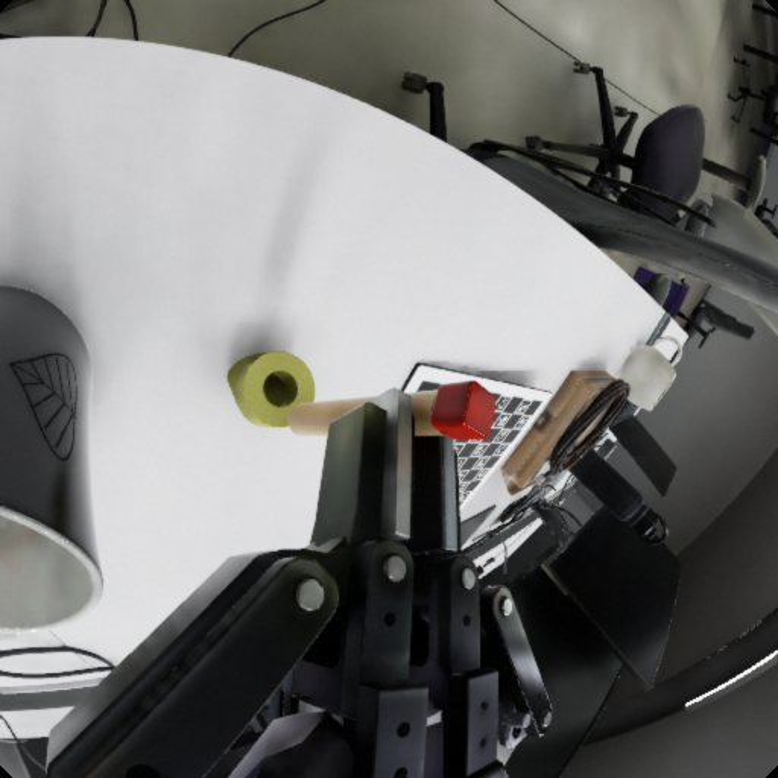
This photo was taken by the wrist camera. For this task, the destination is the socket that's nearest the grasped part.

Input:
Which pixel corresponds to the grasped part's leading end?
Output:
(302, 419)
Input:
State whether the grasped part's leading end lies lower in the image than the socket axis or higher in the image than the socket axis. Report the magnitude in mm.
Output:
lower, 14.4 mm
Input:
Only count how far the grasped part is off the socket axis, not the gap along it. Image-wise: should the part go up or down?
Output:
Up
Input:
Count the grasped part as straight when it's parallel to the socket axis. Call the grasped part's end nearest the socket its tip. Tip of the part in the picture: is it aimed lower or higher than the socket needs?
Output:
higher
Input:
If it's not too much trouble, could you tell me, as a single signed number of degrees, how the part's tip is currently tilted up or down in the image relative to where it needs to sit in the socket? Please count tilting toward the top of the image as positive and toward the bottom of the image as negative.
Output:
+2°
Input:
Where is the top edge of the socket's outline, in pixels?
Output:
(277, 370)
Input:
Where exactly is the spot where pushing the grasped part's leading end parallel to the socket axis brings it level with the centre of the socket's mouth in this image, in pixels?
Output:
(286, 421)
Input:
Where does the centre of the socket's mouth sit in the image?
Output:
(280, 388)
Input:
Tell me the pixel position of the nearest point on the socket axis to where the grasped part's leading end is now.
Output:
(296, 383)
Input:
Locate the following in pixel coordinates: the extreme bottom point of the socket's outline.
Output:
(284, 406)
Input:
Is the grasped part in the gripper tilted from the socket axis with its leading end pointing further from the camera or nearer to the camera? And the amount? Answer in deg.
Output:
nearer, 5 degrees
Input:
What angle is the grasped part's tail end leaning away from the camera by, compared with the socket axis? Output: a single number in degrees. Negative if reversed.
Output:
5
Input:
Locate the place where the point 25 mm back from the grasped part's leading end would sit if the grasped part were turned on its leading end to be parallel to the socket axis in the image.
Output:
(330, 417)
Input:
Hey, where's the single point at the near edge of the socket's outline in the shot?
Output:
(263, 392)
